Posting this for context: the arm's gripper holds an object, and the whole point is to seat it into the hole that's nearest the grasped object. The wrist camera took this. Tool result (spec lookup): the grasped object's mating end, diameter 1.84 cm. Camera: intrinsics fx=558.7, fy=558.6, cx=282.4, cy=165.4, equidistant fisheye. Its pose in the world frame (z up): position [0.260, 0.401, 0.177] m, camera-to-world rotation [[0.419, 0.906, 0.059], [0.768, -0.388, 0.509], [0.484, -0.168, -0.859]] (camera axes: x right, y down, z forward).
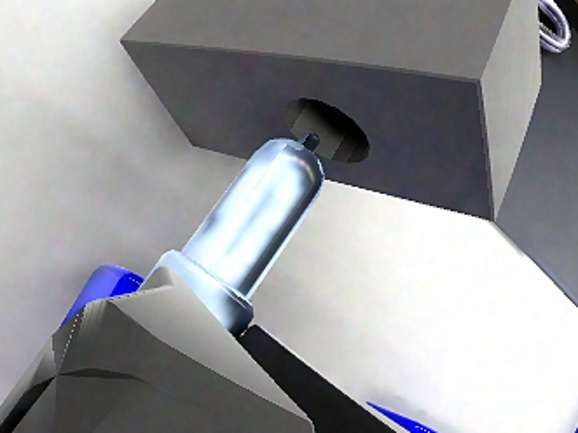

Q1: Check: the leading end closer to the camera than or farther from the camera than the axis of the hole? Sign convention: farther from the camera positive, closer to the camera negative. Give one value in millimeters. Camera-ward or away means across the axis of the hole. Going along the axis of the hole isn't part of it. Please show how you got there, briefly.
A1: Leading end at (315, 134), hole at (325, 132)
Gap along the axis ≈ 3.8 mm
Pushed straight in, it lands at (322, 122)
Its miss has a component of 6.6 px closer to the camera
Scale that way ≈ 2.05 px/mm
Offset = 6.6 / 2.05 = 3.2 mm
=> -3.2
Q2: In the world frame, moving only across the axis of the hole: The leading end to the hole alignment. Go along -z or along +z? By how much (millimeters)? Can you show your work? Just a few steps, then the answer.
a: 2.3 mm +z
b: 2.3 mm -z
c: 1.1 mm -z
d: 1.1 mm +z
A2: Move right ≈ 2.0 mm, along [0.83, 0.44, 0.35]
Move farther from the camera ≈ 3.2 mm, along [0.31, 0.16, -0.94]
z: 2.0 × 0.35 + 3.2 × -0.94 = -2.3 mm
=> b
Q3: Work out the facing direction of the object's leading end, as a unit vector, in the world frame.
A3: [-0.46, 0.87, 0.18]
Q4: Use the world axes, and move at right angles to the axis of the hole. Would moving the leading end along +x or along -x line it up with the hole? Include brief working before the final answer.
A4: Move right ≈ 2.0 mm, along [0.83, 0.44, 0.35]
Move farther from the camera ≈ 3.2 mm, along [0.31, 0.16, -0.94]
x: 2.0 × 0.83 + 3.2 × 0.31 = 2.7 mm
=> +x
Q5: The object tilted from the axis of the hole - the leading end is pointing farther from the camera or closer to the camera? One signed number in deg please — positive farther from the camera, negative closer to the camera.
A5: -10
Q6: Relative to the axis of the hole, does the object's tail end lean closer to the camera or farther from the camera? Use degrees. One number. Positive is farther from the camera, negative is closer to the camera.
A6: +10
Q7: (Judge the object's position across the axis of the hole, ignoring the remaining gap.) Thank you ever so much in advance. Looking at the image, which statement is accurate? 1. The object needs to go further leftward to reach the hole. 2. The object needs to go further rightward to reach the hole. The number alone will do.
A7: 2
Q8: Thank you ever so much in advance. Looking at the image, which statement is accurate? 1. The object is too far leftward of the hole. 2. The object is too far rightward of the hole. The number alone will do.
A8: 1
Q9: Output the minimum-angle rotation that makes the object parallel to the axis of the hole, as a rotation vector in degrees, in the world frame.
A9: [-9, -5, 0]
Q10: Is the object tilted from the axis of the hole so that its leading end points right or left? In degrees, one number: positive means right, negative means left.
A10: +4
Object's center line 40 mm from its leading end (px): (218, 270)
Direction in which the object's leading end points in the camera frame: [0.56, -0.78, 0.26]
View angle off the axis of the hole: 60°
